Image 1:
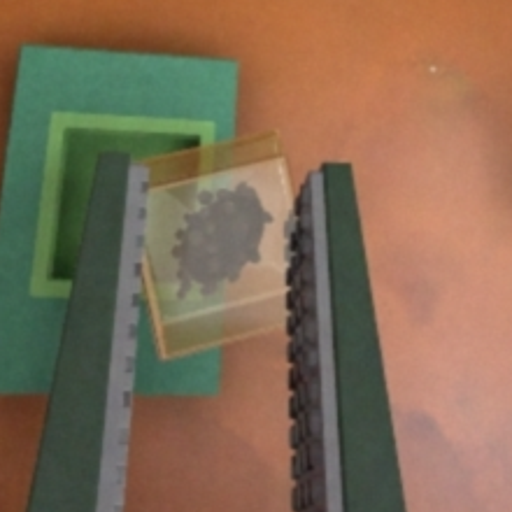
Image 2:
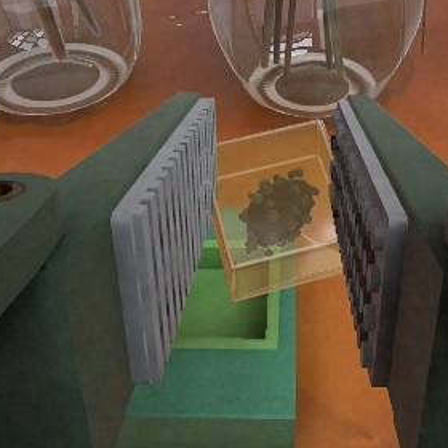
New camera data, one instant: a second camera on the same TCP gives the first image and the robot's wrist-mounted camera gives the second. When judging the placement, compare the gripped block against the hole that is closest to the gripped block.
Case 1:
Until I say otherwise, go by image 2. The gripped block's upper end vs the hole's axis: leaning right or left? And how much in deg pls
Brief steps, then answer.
Lower end at [278, 224]
10 mm back along its center line: [278, 203]
If it were straight, that would be at [278, 190]
The difference has a component of 1.6 px left
At about 4.62 px/mm, that's 1.6 / 4.62 = 0.3 mm
Its upper end leans asin(0.3 / 10) = 2° that way, so its lower end points right
Answer: Left, 2°

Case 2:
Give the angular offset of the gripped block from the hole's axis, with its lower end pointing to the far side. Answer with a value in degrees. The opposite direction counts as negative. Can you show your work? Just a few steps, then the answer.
If it were straight, the gripped block would be seen about 47° from end-on
It's seen about 27° from end-on
Its upper end leans 47 - 27 = 20° to the near side, so its lower end points to the far side
Answer: +20

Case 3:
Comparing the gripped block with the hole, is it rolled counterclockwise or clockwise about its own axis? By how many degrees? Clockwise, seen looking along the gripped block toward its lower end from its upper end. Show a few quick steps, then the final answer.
Across its lower end, its midline runs from [216, 239] to [339, 209]
Matched to the hole, that would run from [215, 223] to [342, 225]
So it's rolled about 17° counterclockwise
Answer: Counterclockwise, 17°

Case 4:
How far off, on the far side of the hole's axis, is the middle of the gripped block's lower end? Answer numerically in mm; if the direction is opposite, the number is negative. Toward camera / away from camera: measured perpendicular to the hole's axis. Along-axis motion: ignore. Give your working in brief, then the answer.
Lower end at [278, 224], hole at [212, 289]
Gap along the axis ≈ 28.3 mm
Pushed straight in, it lands at [279, 302]
Its miss has a component of 18.1 px to the near side
Scale that way ≈ 2.83 px/mm
Offset = 18.1 / 2.83 = 6.4 mm
Answer: -6.4

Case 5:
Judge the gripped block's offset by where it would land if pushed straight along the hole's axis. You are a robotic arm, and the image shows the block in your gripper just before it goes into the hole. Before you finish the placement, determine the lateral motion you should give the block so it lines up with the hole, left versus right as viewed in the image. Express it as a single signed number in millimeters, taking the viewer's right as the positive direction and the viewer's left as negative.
-17.5 mm

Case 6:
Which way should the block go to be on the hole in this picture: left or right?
left

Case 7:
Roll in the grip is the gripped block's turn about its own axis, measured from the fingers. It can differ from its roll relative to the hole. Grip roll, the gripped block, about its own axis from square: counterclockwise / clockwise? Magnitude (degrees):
Counterclockwise, 16°
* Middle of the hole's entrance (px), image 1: [126, 204]
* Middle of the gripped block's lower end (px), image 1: [218, 226]
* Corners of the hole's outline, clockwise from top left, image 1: [64, 126], [201, 134], [190, 284], [45, 280]
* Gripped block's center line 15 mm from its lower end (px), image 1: [223, 256]
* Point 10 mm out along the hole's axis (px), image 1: [125, 202]
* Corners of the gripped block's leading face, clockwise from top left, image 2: [201, 182], [319, 154], [361, 269], [233, 303]
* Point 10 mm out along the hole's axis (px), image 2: [209, 264]
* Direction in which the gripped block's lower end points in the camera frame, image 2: [-0.01, 0.38, 0.92]
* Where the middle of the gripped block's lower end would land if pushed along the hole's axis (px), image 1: [208, 228]

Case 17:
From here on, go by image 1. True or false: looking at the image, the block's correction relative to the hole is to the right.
False

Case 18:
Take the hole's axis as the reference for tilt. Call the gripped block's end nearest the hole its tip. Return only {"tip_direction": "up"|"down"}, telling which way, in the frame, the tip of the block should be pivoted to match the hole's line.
{"tip_direction": "down"}

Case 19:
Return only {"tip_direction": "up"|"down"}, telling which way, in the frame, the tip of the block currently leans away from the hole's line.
{"tip_direction": "up"}
